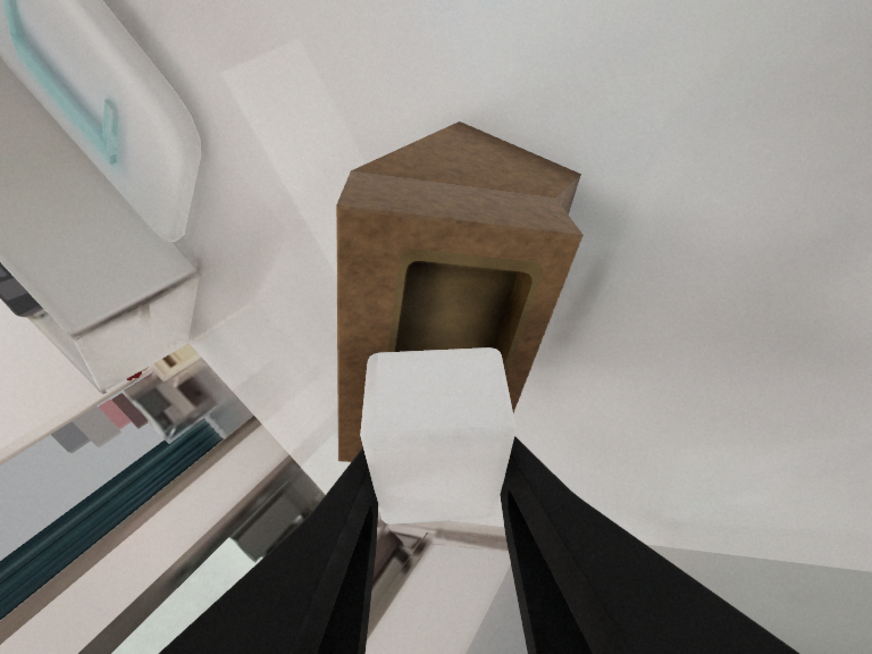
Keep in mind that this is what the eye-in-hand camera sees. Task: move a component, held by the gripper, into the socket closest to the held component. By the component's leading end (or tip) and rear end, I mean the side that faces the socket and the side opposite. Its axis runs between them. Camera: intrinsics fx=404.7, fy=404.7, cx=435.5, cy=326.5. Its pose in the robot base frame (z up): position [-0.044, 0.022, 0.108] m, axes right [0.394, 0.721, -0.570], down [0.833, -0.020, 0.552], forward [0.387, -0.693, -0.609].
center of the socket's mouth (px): [452, 345]
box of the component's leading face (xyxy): [361, 343, 501, 453]
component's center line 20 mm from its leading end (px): [437, 475]
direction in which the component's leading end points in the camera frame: [-0.04, -0.72, 0.69]
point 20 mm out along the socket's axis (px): [457, 393]
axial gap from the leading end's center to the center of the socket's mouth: 17.6 mm
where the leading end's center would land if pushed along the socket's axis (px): [432, 366]
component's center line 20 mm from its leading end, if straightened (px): [436, 469]
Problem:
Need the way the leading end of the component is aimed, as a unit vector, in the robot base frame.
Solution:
[-0.35, -0.50, -0.80]
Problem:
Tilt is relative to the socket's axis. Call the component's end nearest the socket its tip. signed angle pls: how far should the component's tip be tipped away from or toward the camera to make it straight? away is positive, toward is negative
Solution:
+8°
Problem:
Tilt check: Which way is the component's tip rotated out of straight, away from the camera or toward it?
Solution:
The tip is rotated 8° toward the camera.
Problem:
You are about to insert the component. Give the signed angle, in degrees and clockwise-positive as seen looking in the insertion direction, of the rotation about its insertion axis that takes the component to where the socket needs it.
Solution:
+10°
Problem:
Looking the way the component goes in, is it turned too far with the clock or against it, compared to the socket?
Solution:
Against it
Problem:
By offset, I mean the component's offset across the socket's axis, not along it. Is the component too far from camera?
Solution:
Yes
